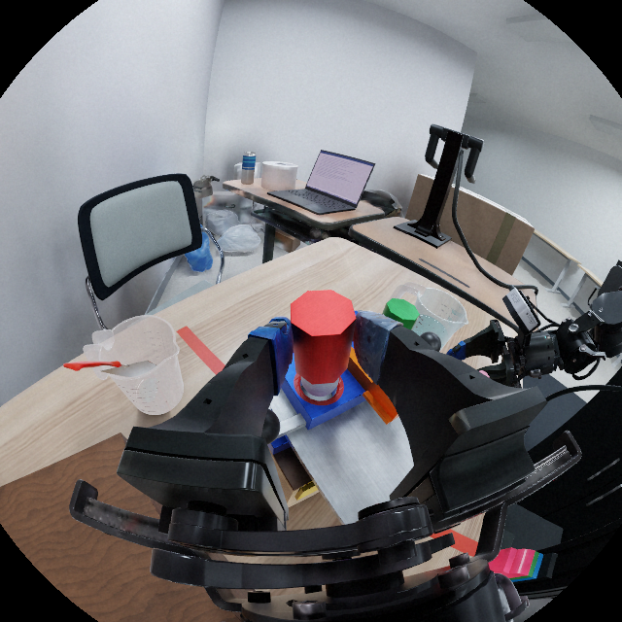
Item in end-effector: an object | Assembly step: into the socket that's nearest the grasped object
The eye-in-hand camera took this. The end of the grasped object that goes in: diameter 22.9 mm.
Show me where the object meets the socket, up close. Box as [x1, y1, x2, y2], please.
[250, 260, 450, 460]
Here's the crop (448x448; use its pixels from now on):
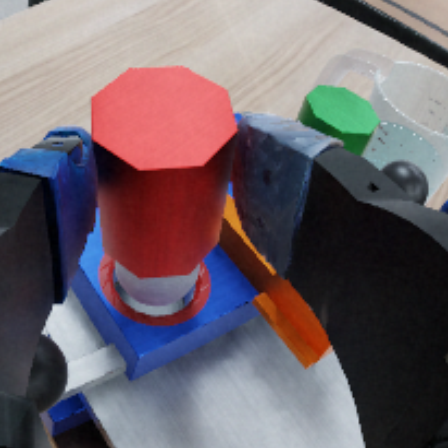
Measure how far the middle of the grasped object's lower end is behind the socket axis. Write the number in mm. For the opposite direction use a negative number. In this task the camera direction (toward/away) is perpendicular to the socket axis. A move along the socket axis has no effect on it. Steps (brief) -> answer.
Leading end at (156, 274), socket at (155, 277)
Gap along the axis ≈ 5.0 mm
Pushed straight in, it lands at (153, 284)
Its miss has a component of 7.3 px toward the viewer
Scale that way ≈ 2.79 px/mm
Offset = 7.3 / 2.79 = 2.6 mm
=> -2.6
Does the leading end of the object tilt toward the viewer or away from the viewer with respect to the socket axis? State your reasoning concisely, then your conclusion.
If it were straight, the object would be seen about 37° from end-on
It's seen about 29° from end-on
Its tail end leans 37 - 29 = 8° toward the viewer, so its leading end points away from the viewer
=> Away
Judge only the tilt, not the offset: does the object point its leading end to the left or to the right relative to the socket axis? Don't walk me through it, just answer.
Right
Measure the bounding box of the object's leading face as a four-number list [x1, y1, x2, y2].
[119, 242, 194, 308]
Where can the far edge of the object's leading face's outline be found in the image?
(165, 243)
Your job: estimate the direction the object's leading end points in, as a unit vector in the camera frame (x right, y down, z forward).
[0.01, 0.71, 0.71]
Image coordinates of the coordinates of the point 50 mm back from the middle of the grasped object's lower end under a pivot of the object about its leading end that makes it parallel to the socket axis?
(196, 141)
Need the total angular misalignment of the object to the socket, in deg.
11°
